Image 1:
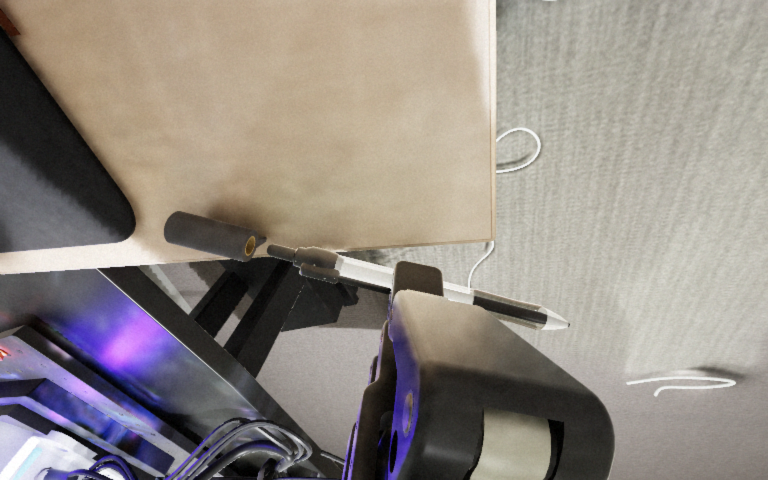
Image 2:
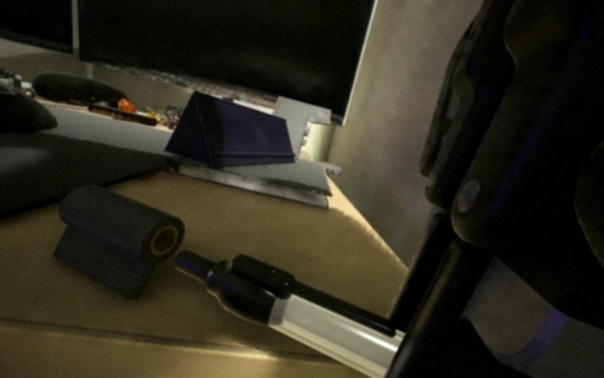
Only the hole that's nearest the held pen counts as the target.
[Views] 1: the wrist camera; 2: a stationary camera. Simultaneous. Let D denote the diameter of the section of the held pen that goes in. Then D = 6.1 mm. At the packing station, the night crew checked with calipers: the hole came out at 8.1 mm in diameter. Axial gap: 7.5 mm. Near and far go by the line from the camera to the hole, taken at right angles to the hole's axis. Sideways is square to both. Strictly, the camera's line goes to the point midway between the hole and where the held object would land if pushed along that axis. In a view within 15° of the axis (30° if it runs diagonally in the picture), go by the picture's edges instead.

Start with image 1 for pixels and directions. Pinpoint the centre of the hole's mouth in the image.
(250, 245)
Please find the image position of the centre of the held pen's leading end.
(268, 249)
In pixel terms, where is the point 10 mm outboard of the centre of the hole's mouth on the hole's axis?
(271, 251)
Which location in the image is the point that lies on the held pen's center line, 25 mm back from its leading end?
(320, 262)
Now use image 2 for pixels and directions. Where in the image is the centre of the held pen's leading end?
(179, 257)
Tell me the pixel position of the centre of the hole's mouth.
(165, 240)
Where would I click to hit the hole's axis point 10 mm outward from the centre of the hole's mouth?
(190, 251)
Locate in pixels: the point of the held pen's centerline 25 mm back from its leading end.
(252, 291)
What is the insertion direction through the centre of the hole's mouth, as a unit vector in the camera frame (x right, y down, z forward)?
[-0.92, -0.28, 0.26]
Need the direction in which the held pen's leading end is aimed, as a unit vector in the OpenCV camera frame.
[-0.92, -0.28, 0.27]
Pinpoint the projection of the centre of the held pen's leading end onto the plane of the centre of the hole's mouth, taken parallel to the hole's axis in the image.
(160, 248)
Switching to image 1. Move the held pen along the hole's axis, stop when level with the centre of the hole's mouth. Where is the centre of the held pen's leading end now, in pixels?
(252, 245)
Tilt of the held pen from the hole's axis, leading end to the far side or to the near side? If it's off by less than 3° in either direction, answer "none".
none
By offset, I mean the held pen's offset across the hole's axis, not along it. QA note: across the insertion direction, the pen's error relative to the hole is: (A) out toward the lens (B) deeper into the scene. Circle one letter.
B
